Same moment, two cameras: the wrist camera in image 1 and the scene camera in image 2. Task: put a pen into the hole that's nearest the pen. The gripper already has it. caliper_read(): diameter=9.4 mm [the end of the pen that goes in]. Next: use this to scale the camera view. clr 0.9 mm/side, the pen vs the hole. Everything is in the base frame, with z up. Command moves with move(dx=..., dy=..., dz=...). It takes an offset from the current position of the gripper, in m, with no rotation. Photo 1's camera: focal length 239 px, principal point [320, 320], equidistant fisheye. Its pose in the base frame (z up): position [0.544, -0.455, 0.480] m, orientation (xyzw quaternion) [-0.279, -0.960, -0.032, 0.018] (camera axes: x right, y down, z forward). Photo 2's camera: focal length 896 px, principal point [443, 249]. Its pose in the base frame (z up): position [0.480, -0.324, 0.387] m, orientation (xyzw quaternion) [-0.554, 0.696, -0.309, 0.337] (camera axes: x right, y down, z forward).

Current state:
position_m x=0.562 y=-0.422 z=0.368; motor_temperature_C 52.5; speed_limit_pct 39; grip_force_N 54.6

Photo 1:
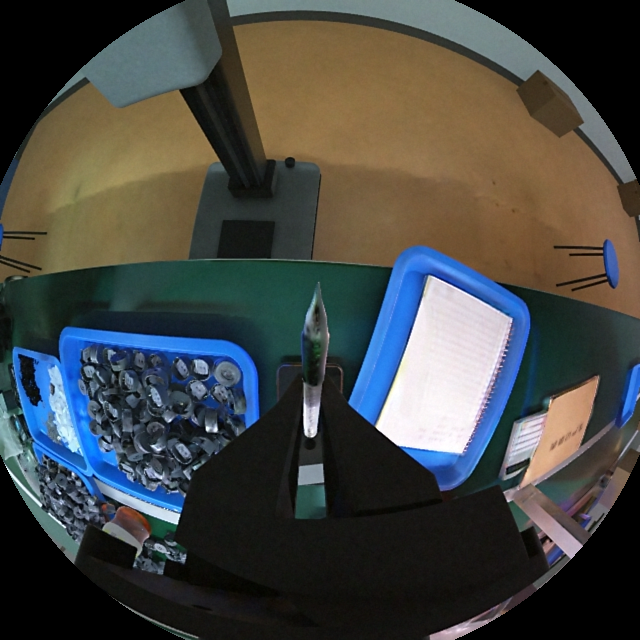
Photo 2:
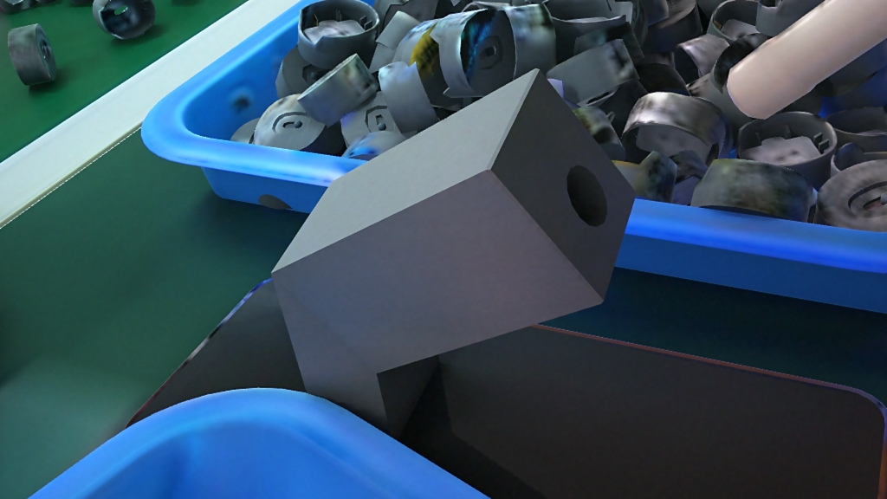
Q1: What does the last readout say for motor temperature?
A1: 52.5 C
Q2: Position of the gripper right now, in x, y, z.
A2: x=0.562 y=-0.422 z=0.368
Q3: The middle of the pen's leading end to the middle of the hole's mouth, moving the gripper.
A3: move(dx=0.013, dy=0.020, dz=-0.021)
